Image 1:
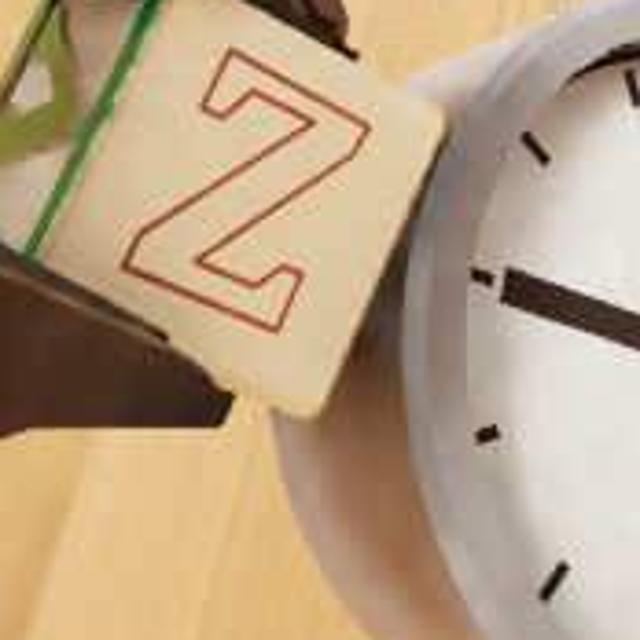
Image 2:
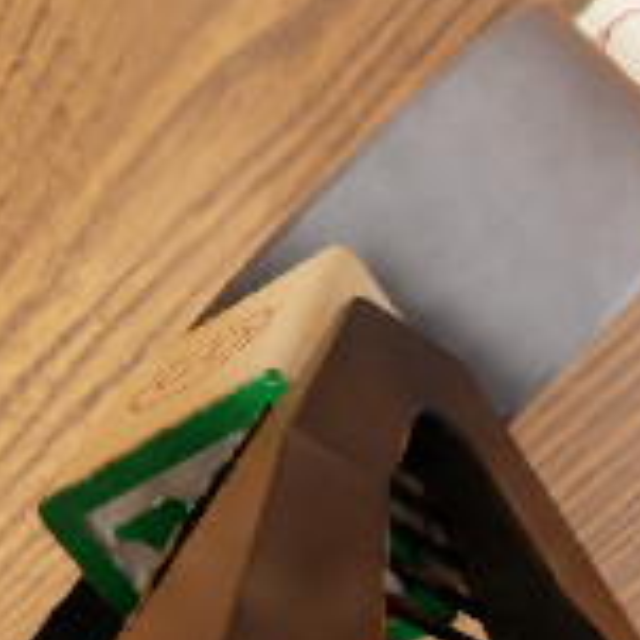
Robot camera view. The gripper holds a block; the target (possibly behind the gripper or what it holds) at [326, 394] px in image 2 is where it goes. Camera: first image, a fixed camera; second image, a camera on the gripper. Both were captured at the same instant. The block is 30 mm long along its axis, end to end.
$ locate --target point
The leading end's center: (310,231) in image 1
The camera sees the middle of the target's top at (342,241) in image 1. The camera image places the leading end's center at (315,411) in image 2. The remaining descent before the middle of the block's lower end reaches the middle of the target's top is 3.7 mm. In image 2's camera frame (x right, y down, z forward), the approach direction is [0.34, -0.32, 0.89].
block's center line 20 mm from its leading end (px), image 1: (136,152)
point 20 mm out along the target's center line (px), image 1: (156,170)
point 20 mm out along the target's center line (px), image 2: (254,463)
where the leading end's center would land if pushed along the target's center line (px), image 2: (327,399)
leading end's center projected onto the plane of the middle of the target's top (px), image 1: (343,244)
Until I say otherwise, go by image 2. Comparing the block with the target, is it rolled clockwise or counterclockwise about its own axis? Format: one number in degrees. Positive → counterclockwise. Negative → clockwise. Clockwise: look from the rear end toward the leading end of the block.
-15
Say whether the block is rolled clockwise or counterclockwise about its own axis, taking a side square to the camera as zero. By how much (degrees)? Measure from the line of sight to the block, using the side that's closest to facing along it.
clockwise, 32°
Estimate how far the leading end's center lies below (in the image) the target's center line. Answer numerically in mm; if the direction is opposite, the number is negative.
0.6
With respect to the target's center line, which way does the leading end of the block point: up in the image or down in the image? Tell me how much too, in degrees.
up, 6°
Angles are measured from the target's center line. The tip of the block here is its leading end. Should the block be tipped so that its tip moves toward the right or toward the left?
Its tip should move toward the right.
